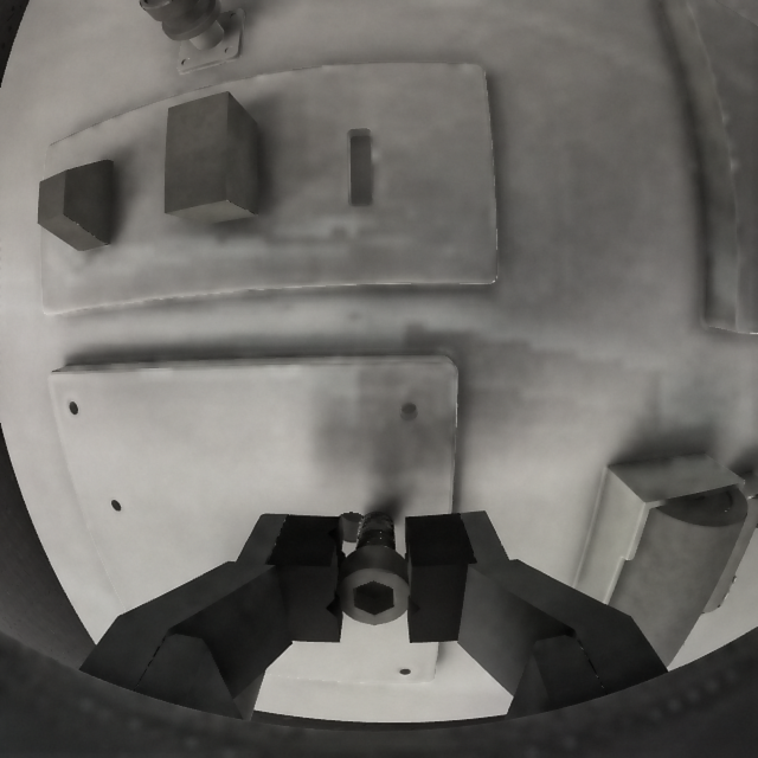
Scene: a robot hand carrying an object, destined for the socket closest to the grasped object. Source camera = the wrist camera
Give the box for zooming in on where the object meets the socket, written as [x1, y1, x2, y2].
[300, 490, 490, 680]
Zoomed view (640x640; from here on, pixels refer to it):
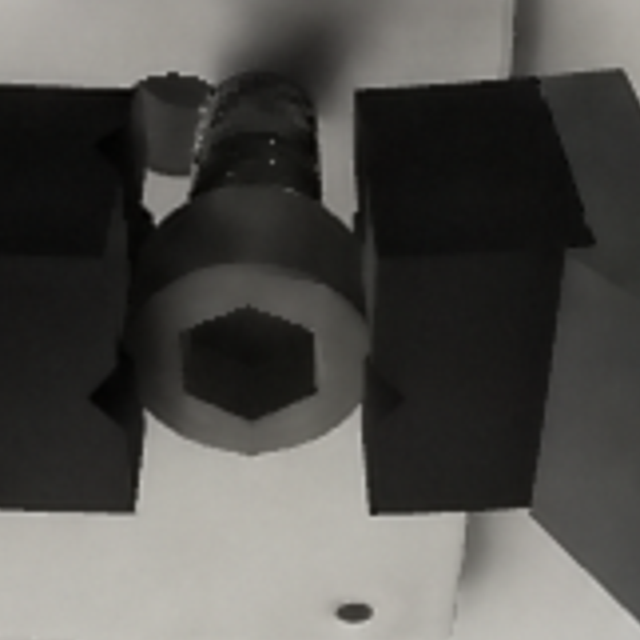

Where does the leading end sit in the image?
(258, 119)

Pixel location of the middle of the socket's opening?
(177, 127)

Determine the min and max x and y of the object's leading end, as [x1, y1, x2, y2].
[198, 66, 318, 171]

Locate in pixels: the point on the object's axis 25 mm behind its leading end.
(250, 328)

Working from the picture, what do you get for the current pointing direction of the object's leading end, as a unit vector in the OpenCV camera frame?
[0.01, -0.09, 1.00]

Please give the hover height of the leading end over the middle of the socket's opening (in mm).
0.8 mm

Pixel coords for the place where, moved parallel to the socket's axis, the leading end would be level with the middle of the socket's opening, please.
(258, 113)

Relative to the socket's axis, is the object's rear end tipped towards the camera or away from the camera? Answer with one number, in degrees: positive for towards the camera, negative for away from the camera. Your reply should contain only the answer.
8

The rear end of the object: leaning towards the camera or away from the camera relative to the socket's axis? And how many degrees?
towards, 8 degrees

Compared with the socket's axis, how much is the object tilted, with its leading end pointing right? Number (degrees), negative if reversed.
-1

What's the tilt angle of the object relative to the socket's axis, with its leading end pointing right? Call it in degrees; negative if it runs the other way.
-1

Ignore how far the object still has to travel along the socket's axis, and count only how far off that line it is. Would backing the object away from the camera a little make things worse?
No

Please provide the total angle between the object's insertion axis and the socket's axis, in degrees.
9 degrees
